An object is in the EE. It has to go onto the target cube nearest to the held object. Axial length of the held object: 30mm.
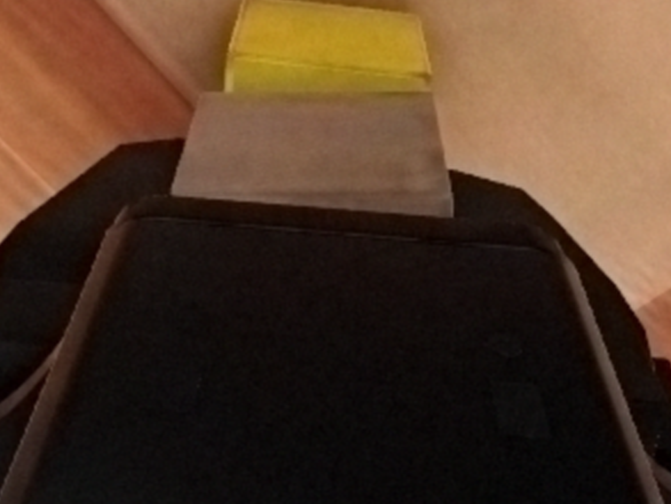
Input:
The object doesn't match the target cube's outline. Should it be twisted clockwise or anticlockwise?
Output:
clockwise
